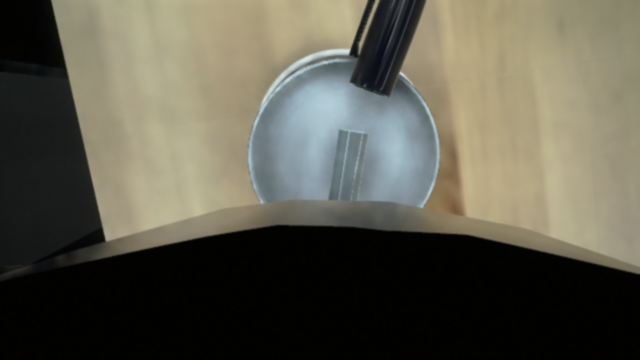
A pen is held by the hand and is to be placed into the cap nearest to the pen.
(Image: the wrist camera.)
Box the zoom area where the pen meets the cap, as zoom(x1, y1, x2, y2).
zoom(290, 60, 440, 210)
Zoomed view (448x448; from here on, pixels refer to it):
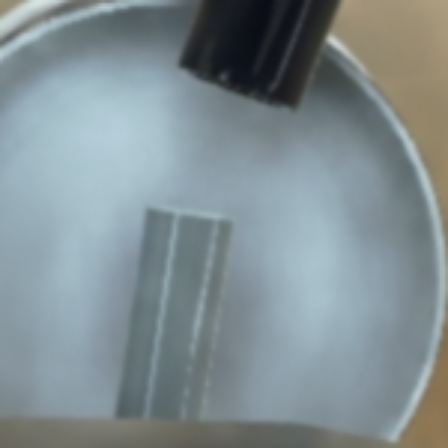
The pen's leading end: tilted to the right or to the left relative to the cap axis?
Left
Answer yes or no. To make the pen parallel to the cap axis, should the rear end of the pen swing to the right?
No
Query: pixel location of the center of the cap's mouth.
(236, 90)
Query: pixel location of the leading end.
(190, 212)
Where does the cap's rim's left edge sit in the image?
(187, 72)
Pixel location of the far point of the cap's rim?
(236, 92)
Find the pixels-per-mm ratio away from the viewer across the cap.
0.4
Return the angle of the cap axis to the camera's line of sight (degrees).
87.9°
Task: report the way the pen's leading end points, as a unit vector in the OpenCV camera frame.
[0.15, -0.98, -0.16]
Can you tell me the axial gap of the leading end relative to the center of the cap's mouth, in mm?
12.9 mm
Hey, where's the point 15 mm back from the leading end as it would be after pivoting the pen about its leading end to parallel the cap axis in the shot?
(137, 351)
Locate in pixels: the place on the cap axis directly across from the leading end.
(190, 212)
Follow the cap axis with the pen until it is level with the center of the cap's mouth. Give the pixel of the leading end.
(236, 90)
